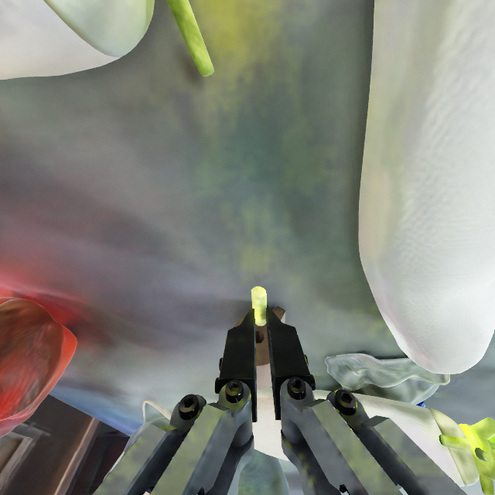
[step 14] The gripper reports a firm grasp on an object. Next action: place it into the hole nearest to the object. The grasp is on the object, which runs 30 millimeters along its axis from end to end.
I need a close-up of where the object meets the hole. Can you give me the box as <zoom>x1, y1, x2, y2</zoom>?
<zoom>220, 280, 330, 390</zoom>
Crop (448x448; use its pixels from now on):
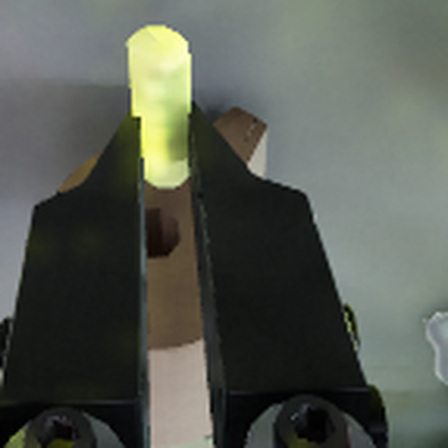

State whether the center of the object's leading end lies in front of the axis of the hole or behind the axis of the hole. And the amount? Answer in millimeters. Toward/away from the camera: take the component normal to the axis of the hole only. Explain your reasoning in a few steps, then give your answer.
Leading end at [165, 170], hole at [153, 232]
Gap along the axis ≈ 26.6 mm
Pushed straight in, it lands at [169, 261]
Its miss has a component of 29.2 px toward the viewer
Scale that way ≈ 5.27 px/mm
Offset = 29.2 / 5.27 = 5.5 mm
Answer: In front, 5.5 mm

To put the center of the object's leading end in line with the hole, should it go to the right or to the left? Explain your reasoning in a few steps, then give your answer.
Leading end at [165, 170], hole at [153, 232]
Gap along the axis ≈ 26.6 mm
Pushed straight in, it lands at [169, 261]
Its miss has a component of 14.8 px to the right
Scale that way ≈ 5.5 px/mm
Offset = 14.8 / 5.5 = 2.7 mm
Answer: Left

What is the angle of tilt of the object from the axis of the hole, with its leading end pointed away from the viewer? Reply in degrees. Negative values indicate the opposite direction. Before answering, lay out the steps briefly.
If it were straight, the object would be seen about 35° from end-on
It's seen about 35° from end-on
Its back end leans 35 - 35 = 0°
Answer: 0
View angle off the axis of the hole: 31°
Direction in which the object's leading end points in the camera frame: [0.07, 0.82, 0.57]
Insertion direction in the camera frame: [0.06, 0.82, 0.57]
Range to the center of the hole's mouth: 16.6 cm
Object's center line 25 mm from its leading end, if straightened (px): [161, 64]
